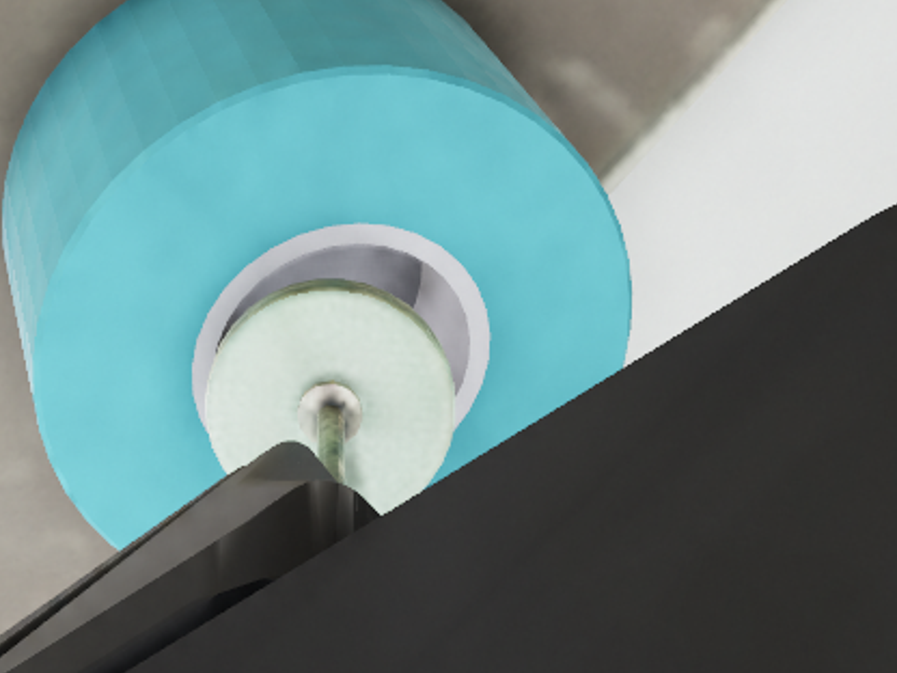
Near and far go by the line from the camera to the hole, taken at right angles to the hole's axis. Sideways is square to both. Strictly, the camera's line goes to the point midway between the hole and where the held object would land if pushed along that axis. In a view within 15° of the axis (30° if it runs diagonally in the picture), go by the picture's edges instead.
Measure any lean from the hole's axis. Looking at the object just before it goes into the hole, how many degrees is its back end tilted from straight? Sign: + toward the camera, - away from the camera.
+20°
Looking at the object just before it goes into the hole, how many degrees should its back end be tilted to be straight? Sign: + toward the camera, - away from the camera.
-20°
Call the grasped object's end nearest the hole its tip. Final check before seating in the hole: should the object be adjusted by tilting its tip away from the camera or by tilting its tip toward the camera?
It should be adjusted by tilting its tip 20° toward the camera.
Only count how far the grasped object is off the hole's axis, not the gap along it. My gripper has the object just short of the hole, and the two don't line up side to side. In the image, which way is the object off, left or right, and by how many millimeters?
Left, 2 mm
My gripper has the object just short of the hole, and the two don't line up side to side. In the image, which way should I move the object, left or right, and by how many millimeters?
Right, 2 mm
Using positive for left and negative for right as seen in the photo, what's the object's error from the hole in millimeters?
+2 mm
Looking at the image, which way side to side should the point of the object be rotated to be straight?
Left
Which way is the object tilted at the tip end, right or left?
Right
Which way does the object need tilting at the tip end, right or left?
Left
